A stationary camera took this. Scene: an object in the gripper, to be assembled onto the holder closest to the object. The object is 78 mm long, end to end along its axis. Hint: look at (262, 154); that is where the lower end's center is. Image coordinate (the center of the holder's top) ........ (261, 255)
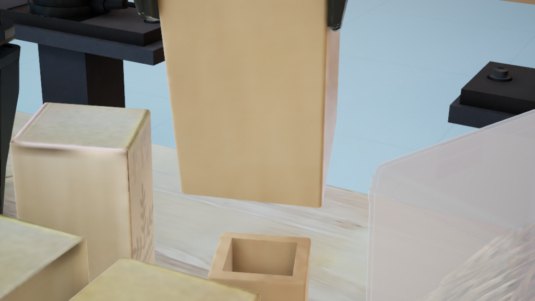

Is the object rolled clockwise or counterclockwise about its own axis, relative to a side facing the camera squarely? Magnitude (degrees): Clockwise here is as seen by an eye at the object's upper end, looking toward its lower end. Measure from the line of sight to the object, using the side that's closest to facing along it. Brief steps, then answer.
Across its lower end, its midline runs from (196, 147) to (329, 160)
Square to the camera, that would run from (194, 156) to (330, 151)
So it's rolled about 11° clockwise
=> clockwise, 11°
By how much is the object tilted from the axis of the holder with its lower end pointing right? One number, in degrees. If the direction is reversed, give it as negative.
3
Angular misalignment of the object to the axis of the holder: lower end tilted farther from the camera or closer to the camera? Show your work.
If it were straight, the object would be seen about 67° from end-on
It's seen about 49° from end-on
Its upper end leans 67 - 49 = 18° closer to the camera, so its lower end points farther from the camera
=> farther
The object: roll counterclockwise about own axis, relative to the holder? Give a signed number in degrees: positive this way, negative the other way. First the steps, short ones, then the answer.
Across its lower end, its midline runs from (196, 147) to (329, 160)
Matched to the holder, that would run from (195, 150) to (330, 157)
So it's rolled about 4° clockwise
=> -4
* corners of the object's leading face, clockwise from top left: (210, 106), (337, 117), (321, 209), (180, 194)
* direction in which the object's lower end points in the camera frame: [0.02, 0.75, 0.66]
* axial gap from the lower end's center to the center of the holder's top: 37.5 mm
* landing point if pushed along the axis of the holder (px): (260, 258)
